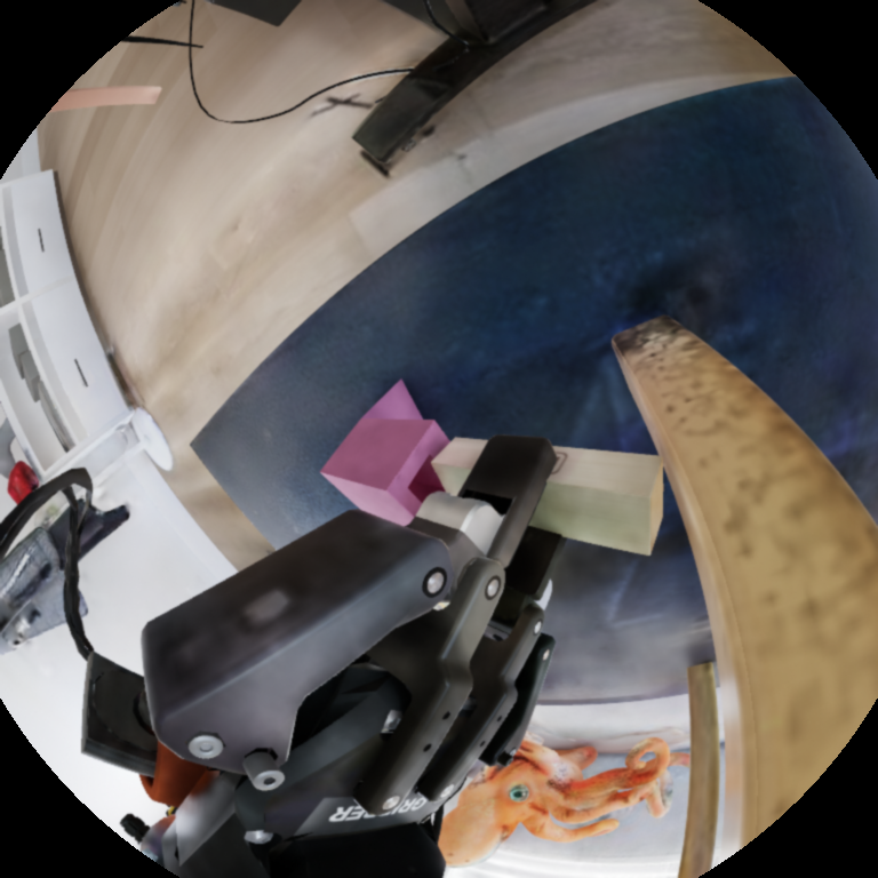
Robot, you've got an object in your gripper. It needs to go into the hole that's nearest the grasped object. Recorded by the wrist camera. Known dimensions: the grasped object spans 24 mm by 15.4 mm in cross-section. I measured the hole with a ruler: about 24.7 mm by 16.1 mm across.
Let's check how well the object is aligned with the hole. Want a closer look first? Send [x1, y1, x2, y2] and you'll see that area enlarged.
[300, 290, 700, 690]
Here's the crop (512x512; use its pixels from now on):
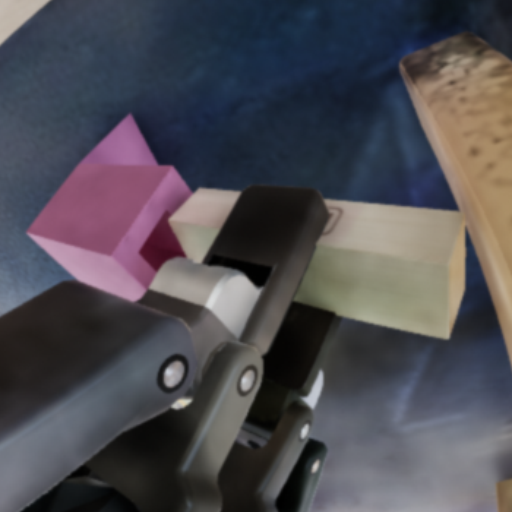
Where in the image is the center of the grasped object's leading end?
(198, 234)
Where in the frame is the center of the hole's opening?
(174, 255)
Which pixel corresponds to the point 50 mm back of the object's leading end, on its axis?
(353, 261)
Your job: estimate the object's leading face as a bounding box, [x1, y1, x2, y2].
[166, 187, 226, 279]
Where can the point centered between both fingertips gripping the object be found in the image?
(306, 231)
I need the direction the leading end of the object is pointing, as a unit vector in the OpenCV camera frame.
[-0.69, -0.07, 0.72]
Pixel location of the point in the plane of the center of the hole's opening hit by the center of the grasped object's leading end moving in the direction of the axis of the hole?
(184, 232)
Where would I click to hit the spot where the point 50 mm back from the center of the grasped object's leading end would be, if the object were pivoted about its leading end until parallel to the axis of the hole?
(356, 257)
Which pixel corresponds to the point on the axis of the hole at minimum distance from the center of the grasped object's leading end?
(188, 258)
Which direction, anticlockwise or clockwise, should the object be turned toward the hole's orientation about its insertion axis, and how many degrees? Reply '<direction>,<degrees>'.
anticlockwise,12
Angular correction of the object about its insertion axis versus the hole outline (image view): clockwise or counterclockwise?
counterclockwise
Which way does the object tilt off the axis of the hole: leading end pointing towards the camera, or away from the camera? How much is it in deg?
Away, 1 degree
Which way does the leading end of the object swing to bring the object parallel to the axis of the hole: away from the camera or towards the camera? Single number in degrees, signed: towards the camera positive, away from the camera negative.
1
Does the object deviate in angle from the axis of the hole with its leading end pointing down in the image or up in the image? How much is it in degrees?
Up, 1 degree
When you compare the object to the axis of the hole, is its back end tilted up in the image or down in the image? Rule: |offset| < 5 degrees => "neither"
neither
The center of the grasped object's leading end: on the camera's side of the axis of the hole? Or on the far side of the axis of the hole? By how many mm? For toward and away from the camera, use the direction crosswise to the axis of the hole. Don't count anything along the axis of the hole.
Far side, 2.6 mm
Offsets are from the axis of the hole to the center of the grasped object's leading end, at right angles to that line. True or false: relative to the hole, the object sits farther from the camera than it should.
True
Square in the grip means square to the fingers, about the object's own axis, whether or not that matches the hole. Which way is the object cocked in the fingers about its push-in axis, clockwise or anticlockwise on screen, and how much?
clockwise, 12°
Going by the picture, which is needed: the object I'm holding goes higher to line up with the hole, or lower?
lower
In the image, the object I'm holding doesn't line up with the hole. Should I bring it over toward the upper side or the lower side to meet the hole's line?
lower
